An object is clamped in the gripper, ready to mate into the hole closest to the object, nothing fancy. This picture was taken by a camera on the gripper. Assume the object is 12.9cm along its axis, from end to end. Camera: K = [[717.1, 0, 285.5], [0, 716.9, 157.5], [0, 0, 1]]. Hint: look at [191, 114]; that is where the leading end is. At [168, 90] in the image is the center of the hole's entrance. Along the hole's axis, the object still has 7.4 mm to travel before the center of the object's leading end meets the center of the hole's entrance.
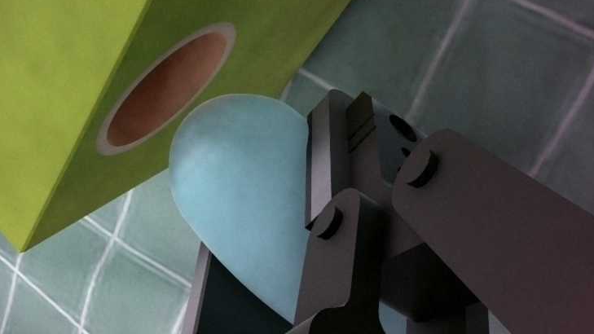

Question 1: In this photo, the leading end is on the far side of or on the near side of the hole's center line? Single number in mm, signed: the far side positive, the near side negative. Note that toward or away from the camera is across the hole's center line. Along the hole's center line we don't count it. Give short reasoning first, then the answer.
Leading end at [191, 114], hole at [168, 90]
Gap along the axis ≈ 7.4 mm
Pushed straight in, it lands at [166, 87]
Its miss has a component of 4.0 px to the near side
Scale that way ≈ 1.54 px/mm
Offset = 4.0 / 1.54 = 2.6 mm
Answer: -2.6

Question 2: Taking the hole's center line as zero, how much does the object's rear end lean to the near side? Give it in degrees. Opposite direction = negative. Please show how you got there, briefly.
If it were straight, the object would be seen about 75° from end-on
It's seen about 76° from end-on
Its rear end leans 76 - 75 = 1° to the far side, so its leading end points to the near side
Answer: -1
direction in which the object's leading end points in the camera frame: [-0.69, -0.71, 0.11]
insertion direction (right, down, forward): [-0.69, -0.72, 0.13]
